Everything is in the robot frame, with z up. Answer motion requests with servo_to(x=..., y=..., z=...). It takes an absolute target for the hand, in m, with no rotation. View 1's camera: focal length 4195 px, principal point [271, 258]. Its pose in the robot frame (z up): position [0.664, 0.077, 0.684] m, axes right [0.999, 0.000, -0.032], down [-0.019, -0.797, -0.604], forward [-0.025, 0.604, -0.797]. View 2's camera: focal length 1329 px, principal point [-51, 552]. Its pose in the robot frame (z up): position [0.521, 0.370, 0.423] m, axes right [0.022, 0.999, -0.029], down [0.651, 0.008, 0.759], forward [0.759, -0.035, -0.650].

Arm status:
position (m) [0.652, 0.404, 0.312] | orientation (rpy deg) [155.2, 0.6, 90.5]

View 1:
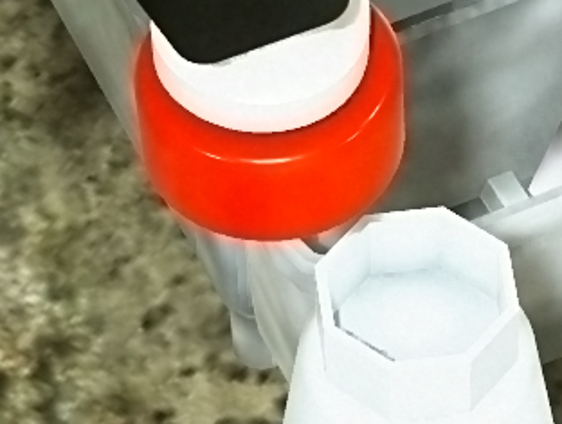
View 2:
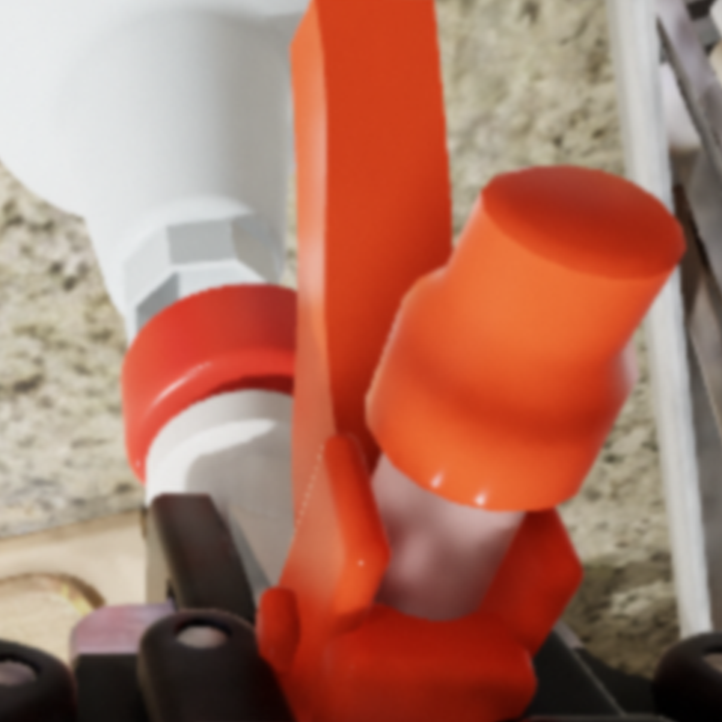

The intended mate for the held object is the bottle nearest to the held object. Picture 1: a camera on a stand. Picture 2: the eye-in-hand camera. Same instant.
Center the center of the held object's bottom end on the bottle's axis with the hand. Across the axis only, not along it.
servo_to(x=0.670, y=0.405, z=0.312)

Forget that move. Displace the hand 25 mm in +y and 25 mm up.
servo_to(x=0.652, y=0.429, z=0.337)
